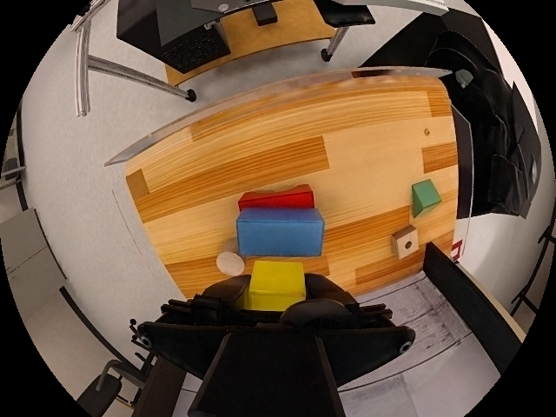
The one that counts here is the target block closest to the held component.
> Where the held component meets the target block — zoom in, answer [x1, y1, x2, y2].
[220, 180, 370, 330]
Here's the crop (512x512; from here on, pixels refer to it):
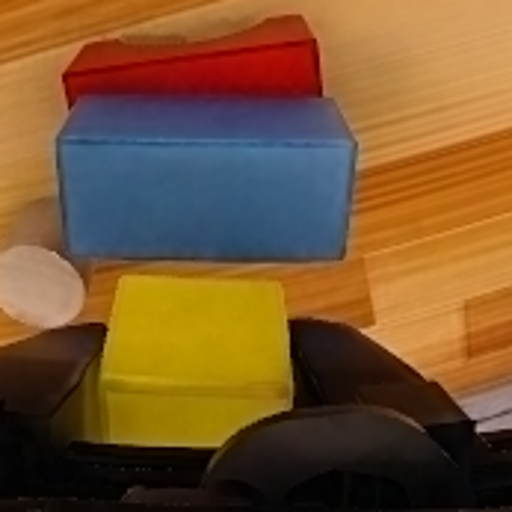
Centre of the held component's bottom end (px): [198, 332]
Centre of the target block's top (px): [205, 206]
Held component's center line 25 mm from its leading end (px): [194, 426]
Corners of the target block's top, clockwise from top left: [52, 138], [360, 141], [346, 264], [64, 260]
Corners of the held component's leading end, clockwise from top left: [120, 269], [281, 276], [267, 385], [123, 380]
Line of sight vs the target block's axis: 29 degrees
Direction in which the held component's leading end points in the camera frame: [0.02, -0.33, 0.94]
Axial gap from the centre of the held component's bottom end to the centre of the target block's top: 15 mm
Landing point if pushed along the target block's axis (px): [200, 289]
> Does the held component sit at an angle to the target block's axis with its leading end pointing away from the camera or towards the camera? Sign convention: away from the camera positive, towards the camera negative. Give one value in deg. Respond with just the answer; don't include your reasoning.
0
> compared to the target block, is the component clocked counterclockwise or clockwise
clockwise
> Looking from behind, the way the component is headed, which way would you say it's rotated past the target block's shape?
Clockwise.
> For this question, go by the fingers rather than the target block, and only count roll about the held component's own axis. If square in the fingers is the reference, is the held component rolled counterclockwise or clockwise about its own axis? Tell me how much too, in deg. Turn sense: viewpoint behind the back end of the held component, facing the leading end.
Clockwise, 2 degrees
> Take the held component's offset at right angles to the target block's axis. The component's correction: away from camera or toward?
Toward the camera.
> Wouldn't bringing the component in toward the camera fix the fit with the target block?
Yes
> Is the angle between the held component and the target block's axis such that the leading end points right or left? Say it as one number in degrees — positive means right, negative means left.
0
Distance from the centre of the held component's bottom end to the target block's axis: 21 mm
